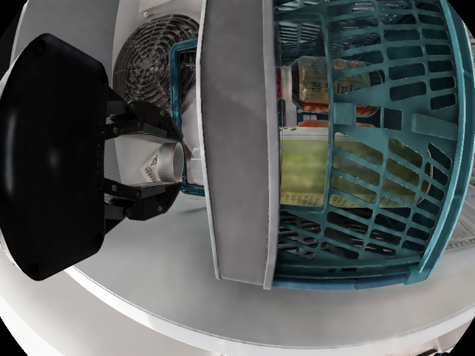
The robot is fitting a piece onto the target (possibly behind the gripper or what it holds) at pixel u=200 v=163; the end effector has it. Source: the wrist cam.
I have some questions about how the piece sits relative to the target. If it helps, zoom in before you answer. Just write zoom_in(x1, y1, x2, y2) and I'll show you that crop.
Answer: zoom_in(130, 110, 230, 210)
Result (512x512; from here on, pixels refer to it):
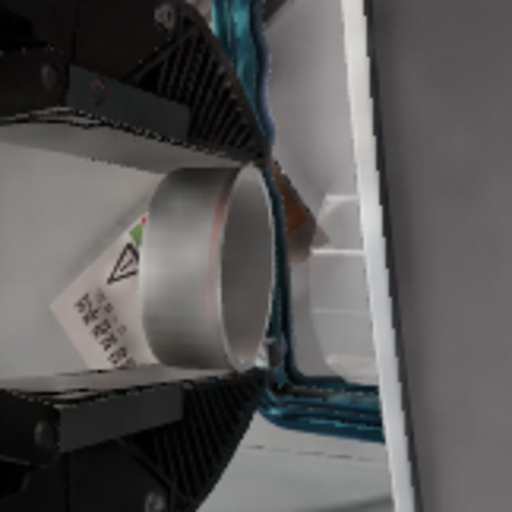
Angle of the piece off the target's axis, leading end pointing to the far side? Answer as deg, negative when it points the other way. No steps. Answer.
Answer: 16
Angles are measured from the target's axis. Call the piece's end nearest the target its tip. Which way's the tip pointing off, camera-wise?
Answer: Away from the camera.
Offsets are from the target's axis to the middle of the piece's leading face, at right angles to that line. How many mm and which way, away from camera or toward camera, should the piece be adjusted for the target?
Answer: 23 mm toward the camera.
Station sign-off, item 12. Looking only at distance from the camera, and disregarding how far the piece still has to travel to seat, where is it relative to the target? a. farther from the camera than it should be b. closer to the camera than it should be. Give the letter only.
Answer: a
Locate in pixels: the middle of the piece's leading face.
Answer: (248, 269)
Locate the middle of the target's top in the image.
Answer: (359, 274)
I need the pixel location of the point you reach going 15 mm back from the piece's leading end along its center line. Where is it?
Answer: (176, 267)
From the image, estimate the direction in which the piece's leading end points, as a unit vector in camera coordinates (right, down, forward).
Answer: [1.00, 0.04, 0.04]
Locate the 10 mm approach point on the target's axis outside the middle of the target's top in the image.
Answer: (303, 272)
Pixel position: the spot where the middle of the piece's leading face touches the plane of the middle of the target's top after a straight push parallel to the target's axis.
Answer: (414, 273)
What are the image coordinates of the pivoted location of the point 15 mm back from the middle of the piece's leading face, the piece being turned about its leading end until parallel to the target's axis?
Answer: (185, 268)
